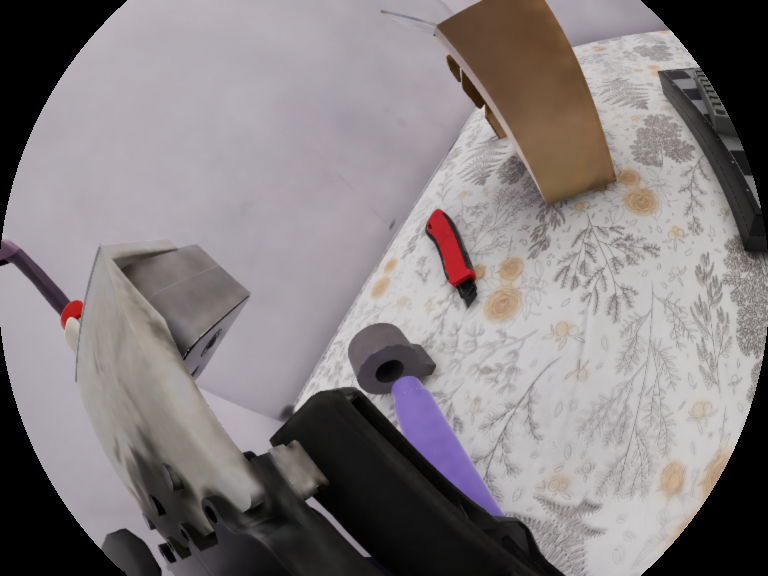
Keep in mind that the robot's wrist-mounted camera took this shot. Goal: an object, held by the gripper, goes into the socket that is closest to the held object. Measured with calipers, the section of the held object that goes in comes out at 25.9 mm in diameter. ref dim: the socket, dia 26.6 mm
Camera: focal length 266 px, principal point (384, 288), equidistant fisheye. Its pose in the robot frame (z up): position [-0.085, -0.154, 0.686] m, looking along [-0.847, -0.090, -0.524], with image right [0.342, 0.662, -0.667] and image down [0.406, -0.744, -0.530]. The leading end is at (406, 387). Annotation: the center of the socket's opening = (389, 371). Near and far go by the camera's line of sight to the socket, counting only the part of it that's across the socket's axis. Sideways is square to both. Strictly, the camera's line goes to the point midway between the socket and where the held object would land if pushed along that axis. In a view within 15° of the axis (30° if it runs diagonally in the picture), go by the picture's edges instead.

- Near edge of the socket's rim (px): (384, 362)
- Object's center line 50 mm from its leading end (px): (426, 431)
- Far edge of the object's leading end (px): (411, 396)
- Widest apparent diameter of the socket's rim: 30 px
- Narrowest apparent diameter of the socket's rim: 20 px
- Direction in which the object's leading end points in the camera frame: [-0.21, -0.30, 0.93]
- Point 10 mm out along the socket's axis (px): (394, 379)
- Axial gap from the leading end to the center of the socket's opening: 24.5 mm
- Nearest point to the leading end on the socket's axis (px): (400, 390)
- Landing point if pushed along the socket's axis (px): (394, 368)

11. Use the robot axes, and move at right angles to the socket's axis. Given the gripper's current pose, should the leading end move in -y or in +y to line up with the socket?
-y

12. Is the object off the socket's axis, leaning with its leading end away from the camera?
Yes

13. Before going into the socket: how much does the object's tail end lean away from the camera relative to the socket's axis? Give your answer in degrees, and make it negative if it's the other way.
-10

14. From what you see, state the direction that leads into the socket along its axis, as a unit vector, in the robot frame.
[-1.00, 0.00, 0.00]

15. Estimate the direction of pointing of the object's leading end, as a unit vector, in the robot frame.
[-0.98, 0.01, -0.19]

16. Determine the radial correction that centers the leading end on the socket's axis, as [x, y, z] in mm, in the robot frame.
[0.0, -5.0, 1.4]

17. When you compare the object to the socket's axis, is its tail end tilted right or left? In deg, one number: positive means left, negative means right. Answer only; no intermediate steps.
5
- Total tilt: 11 deg
